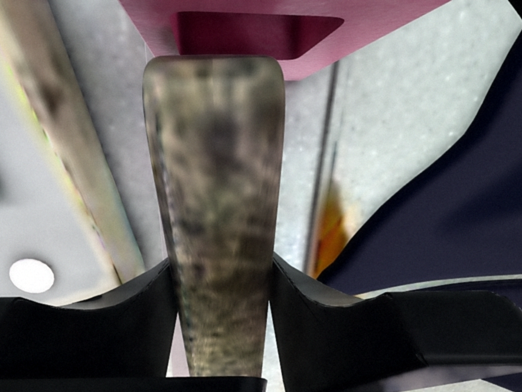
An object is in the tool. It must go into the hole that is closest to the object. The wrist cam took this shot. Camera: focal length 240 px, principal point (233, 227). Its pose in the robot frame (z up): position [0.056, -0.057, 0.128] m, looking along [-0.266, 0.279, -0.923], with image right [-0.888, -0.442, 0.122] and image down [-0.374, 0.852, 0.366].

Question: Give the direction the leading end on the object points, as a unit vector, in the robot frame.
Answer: [0.46, -0.87, 0.15]

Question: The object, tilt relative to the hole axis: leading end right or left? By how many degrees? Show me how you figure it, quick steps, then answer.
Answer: Leading end at (215, 58)
50 mm back along its center line: (220, 185)
If it were straight, that would be at (220, 189)
The difference has a component of 0.8 px left
At about 2.14 px/mm, that's 0.8 / 2.14 = 0.4 mm
Its tail end leans asin(0.4 / 50) = 0° that way
Answer: 0°

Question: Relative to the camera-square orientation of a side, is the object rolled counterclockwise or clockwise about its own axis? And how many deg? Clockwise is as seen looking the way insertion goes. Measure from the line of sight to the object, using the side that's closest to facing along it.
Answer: counterclockwise, 3°

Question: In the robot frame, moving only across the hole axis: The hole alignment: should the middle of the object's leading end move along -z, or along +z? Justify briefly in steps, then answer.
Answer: Move right ≈ 12.4 mm, along [-0.88, -0.46, 0.12]
Move to the far side ≈ -1.1 mm, along [-0.11, -0.05, -0.99]
z: 12.4 × 0.12 + -1.1 × -0.99 = 2.6 mm
Answer: +z

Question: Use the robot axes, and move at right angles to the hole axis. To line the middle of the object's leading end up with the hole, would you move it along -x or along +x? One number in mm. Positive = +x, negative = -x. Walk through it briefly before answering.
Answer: Move right ≈ 12.4 mm, along [-0.88, -0.46, 0.12]
Move to the far side ≈ -1.1 mm, along [-0.11, -0.05, -0.99]
x: 12.4 × -0.88 + -1.1 × -0.11 = -10.8 mm
Answer: -10.8

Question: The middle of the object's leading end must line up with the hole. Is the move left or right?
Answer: right

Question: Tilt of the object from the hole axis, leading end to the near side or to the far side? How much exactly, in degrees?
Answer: near side, 9°

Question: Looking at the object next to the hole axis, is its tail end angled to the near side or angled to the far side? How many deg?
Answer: far side, 9°

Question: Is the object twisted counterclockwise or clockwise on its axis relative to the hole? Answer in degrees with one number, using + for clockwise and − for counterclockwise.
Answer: -7

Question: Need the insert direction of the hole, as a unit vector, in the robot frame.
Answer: [0.46, -0.89, 0.00]
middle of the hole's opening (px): (248, 42)
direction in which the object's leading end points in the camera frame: [-0.01, -0.86, -0.51]
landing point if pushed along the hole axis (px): (214, 43)
